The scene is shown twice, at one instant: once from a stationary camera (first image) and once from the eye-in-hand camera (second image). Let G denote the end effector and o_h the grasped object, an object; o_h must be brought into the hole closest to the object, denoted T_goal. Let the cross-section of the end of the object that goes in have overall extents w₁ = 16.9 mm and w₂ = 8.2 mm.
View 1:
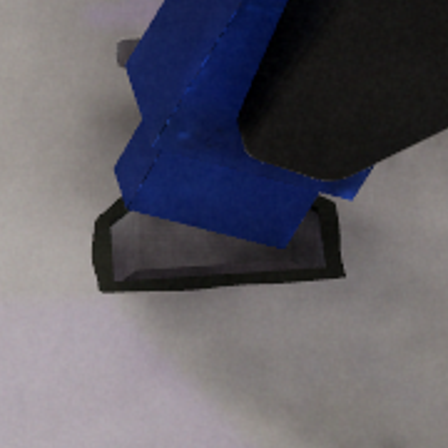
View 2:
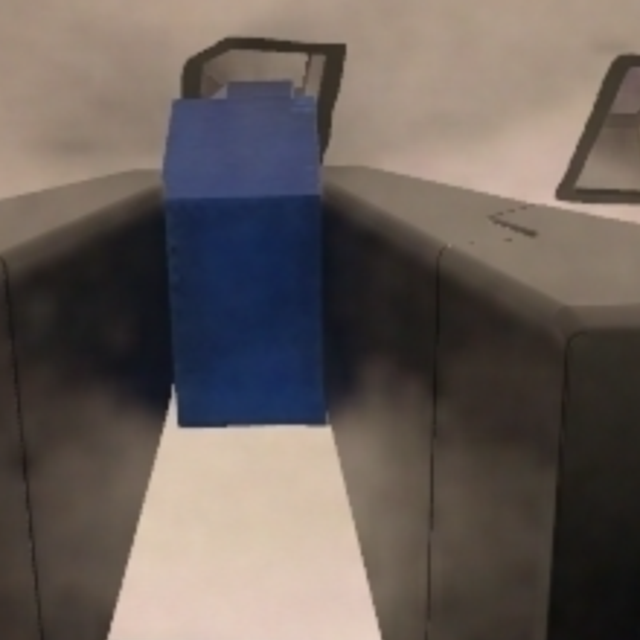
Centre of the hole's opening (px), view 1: [216, 235]
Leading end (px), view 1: [196, 202]
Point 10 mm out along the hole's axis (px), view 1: [214, 154]
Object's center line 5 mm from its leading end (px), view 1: [221, 162]
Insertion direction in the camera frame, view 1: [-0.02, 0.75, 0.66]
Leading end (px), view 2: [252, 163]
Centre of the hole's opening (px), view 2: [256, 117]
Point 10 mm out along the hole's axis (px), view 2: [255, 206]
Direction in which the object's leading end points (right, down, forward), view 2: [0.00, -0.44, 0.90]
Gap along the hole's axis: 4.1 mm
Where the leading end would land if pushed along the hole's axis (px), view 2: [252, 127]
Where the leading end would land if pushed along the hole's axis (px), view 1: [197, 235]
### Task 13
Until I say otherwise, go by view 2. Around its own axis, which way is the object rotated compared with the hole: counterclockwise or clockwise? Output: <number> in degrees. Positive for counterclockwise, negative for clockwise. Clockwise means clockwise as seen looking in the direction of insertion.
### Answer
+8
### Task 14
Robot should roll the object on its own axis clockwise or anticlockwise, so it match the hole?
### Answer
clockwise
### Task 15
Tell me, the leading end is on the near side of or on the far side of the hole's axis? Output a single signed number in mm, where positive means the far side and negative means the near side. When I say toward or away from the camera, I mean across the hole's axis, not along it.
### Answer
+1.7
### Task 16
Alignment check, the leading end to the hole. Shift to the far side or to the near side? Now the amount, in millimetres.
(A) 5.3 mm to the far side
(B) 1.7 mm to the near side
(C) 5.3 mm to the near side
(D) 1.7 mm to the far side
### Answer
B
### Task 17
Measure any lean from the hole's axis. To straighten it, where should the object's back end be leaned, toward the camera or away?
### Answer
It should be leaned away from the camera.
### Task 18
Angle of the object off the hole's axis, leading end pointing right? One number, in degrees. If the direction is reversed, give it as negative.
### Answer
+1
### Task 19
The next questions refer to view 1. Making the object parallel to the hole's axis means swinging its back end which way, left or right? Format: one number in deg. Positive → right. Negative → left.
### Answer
-28
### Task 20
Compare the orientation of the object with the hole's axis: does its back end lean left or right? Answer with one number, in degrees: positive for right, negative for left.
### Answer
+28
